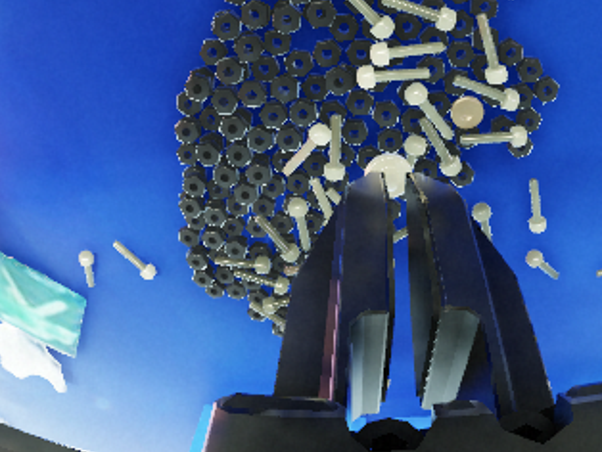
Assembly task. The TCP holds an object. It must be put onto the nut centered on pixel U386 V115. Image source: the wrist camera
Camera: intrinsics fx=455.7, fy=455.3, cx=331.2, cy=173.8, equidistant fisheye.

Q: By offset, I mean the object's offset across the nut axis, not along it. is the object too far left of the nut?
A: yes

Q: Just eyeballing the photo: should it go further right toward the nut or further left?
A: It should go further right.

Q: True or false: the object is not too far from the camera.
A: False

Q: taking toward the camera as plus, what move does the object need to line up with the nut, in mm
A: +5.0 mm

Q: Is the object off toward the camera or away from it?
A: away
